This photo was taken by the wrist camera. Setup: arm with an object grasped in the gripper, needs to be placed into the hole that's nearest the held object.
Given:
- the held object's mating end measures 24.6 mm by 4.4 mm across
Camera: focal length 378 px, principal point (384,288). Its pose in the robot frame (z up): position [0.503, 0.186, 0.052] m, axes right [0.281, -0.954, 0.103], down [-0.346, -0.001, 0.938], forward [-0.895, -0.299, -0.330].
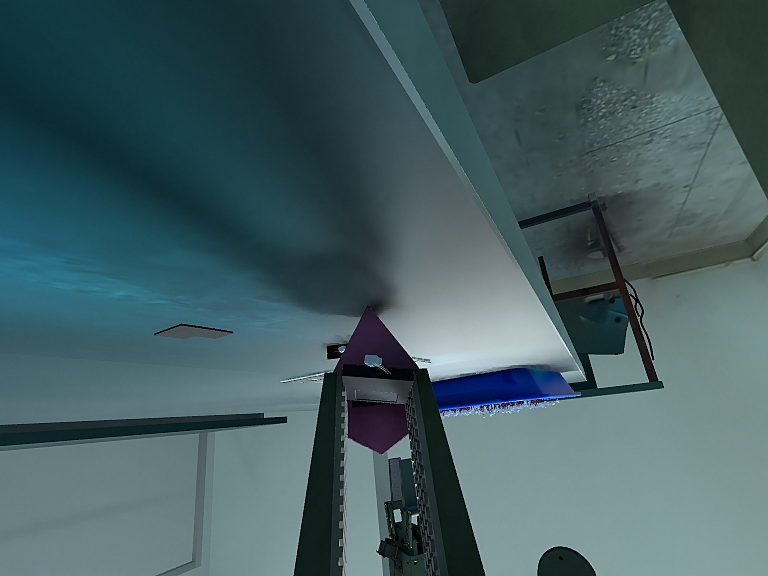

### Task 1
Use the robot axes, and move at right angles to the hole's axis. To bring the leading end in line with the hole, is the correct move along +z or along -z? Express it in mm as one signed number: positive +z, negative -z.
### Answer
0.3

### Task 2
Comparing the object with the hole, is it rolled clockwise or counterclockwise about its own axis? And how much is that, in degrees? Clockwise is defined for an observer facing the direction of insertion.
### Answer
Clockwise, 9.5°

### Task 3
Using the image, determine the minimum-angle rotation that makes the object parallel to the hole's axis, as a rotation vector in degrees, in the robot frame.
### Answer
[4, -11, 7]

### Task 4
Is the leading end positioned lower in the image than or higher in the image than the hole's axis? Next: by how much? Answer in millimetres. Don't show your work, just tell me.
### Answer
Higher, 0.3 mm

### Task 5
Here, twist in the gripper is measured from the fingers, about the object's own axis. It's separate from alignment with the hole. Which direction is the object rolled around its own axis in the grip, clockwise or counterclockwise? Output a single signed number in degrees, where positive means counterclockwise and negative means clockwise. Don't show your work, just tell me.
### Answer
-7.0

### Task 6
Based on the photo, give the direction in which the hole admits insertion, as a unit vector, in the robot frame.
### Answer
[-0.94, -0.34, 0.00]

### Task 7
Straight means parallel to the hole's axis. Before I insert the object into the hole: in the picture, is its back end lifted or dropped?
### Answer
Lifted

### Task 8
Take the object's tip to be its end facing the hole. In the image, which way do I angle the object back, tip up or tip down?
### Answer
Tip up

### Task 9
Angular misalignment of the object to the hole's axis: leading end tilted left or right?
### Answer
Left

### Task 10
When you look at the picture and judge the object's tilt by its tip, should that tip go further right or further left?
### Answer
The tip should go further right.

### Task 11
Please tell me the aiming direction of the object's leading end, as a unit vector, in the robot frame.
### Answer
[-0.95, -0.22, 0.20]
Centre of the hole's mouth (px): (376,398)
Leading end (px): (376,396)
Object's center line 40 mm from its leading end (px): (378,362)
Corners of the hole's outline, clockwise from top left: (346,395), (405,388), (407,401), (347,408)
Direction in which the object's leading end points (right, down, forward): [-0.04, 0.52, 0.85]
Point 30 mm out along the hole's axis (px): (369,394)

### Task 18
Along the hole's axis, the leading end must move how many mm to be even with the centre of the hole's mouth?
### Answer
Can't tell exactly from nearly end-on: probably 3 to 21 mm. A side view would settle it.
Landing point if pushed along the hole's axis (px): (377,397)
